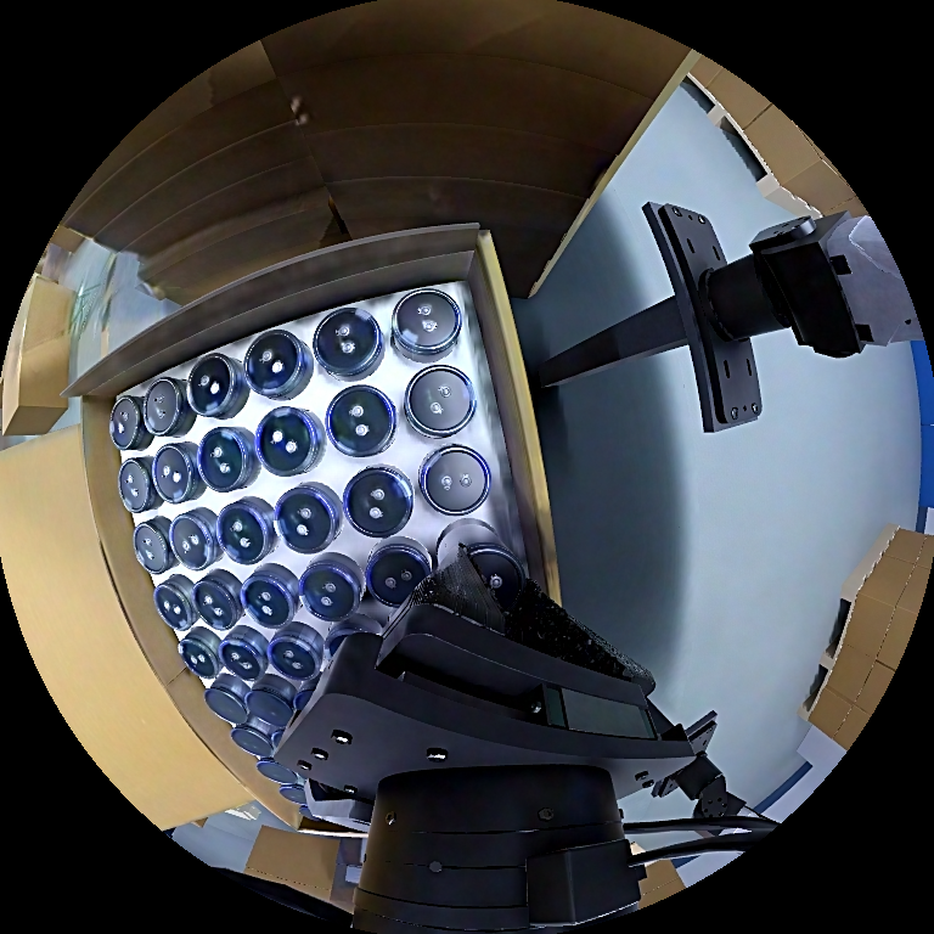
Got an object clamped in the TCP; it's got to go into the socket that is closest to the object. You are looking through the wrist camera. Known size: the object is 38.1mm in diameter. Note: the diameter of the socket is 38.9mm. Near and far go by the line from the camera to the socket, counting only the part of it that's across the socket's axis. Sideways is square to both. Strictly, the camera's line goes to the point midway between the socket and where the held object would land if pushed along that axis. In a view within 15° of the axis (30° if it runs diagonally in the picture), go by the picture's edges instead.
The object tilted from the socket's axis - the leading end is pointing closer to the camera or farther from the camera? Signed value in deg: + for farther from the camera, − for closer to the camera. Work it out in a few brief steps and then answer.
Leading end at [469, 555]
10 mm back along its center line: [472, 560]
If it were straight, that would be at [472, 561]
The difference has a component of 1.0 px closer to the camera
At about 1.62 px/mm, that's 1.0 / 1.62 = 0.6 mm
Its back end leans asin(0.6 / 10) = 3° that way, so its leading end points farther from the camera
Answer: 3
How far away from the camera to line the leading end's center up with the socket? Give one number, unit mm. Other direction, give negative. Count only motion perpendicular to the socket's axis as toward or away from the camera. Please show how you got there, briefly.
Leading end at [469, 555], socket at [468, 549]
Gap along the axis ≈ 9.1 mm
Pushed straight in, it lands at [467, 550]
Its miss has a component of 0.4 px farther from the camera
Scale that way ≈ 1.5 px/mm
Offset = 0.4 / 1.5 = 0.3 mm
Answer: -0.3
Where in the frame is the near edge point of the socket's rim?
[454, 521]
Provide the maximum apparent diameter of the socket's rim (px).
64 px
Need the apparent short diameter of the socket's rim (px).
58 px
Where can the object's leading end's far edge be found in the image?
[482, 581]
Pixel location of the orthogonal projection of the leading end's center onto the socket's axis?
[470, 554]
